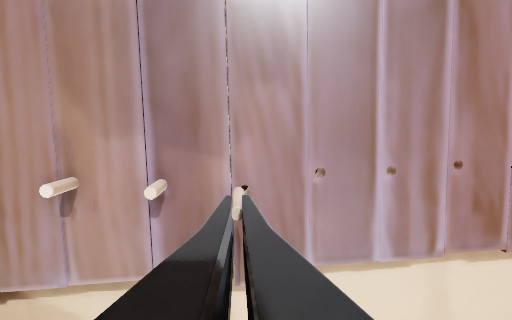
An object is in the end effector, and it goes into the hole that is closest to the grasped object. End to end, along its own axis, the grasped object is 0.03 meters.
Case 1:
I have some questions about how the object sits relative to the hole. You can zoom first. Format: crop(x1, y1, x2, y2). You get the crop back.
crop(170, 150, 270, 250)
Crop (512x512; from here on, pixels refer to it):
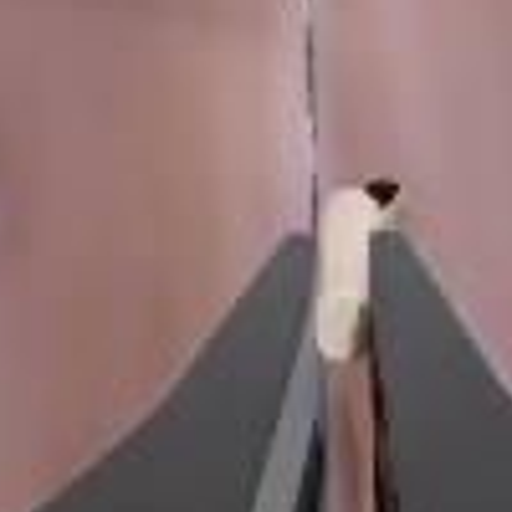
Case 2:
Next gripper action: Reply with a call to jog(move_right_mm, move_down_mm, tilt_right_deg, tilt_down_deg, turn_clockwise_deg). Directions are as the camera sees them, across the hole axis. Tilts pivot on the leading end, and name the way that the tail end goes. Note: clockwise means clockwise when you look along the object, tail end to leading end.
jog(3.4, 0.5, 3, -4, 0)
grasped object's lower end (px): (349, 215)
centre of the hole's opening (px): (382, 207)
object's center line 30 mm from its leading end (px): (343, 327)
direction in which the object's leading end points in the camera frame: [-0.05, -0.16, 0.99]
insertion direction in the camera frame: [-0.11, -0.09, 0.99]
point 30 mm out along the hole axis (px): (407, 285)
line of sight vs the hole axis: 12°
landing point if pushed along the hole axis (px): (347, 202)
